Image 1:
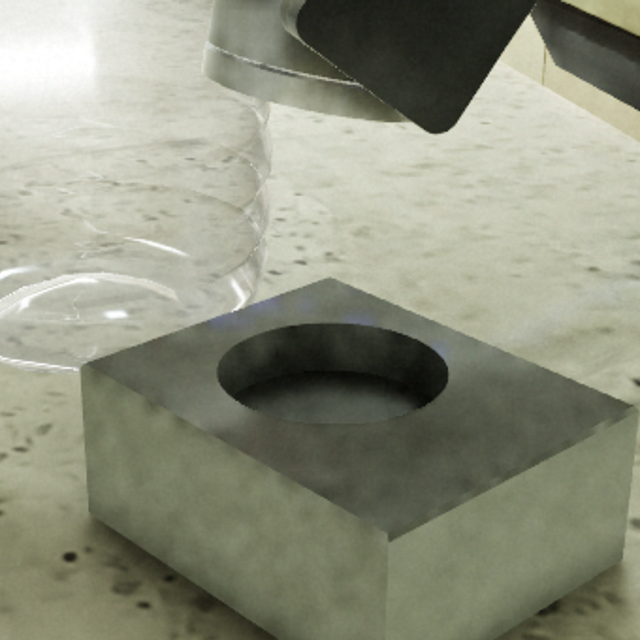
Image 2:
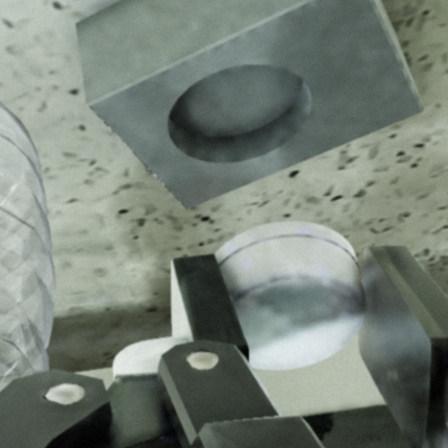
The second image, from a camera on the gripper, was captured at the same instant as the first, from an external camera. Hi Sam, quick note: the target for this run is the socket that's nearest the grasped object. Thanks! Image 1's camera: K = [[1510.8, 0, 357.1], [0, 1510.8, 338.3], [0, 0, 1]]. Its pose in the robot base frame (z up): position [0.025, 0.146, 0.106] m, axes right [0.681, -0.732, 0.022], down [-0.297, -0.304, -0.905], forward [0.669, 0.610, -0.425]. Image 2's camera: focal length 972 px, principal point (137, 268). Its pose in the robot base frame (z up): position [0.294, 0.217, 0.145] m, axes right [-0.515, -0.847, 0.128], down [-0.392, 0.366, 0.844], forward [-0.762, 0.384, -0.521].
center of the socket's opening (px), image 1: (333, 370)
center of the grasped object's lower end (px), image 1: (322, 95)
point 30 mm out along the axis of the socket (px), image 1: (336, 141)
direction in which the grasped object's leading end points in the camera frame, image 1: [-0.20, 0.92, 0.33]
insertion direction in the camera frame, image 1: [-0.02, 0.91, 0.42]
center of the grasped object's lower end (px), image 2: (278, 275)
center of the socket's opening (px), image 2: (239, 116)
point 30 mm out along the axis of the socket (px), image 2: (269, 242)
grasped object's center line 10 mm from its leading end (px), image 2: (289, 317)
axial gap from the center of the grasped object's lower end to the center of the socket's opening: 35.8 mm
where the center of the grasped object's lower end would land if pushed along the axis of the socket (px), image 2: (242, 122)
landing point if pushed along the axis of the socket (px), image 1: (319, 374)

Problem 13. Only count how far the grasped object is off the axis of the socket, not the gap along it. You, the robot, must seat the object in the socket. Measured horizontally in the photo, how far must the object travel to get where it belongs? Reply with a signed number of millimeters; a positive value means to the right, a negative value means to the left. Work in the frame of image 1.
+1.7 mm

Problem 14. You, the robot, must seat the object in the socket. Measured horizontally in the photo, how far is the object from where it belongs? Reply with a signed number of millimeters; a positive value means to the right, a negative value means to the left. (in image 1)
-1.7 mm

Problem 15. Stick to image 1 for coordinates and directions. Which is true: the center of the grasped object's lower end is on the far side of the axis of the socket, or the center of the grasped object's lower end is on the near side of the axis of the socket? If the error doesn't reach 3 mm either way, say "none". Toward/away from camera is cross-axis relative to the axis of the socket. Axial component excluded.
none

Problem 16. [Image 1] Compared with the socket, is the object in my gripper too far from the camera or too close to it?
It's too close to the camera.

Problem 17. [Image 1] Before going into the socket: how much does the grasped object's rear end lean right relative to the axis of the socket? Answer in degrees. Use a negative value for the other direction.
10

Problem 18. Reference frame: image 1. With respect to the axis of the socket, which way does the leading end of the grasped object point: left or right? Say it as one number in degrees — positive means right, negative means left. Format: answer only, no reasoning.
-10

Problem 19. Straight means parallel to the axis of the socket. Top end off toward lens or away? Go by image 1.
away

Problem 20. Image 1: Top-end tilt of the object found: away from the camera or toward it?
The top end is tilted 6° away from the camera.
